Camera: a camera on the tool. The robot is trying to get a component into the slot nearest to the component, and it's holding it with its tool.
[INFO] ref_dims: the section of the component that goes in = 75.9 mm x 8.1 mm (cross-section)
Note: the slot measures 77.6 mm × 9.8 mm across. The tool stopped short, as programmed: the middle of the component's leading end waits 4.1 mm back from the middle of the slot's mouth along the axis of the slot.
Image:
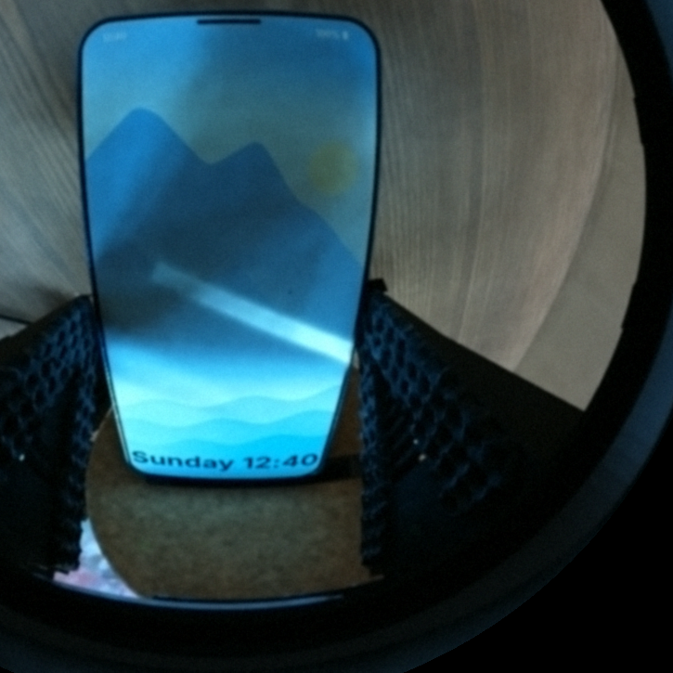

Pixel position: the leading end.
(224, 473)
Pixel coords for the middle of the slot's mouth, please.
(259, 475)
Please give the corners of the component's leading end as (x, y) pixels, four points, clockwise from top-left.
(144, 460), (305, 462), (308, 477), (140, 474)
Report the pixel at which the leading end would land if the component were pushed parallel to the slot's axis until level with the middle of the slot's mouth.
(224, 474)
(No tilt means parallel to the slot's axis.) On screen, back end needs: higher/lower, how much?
Lower, 22°
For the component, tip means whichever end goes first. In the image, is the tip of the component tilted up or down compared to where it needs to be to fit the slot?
down
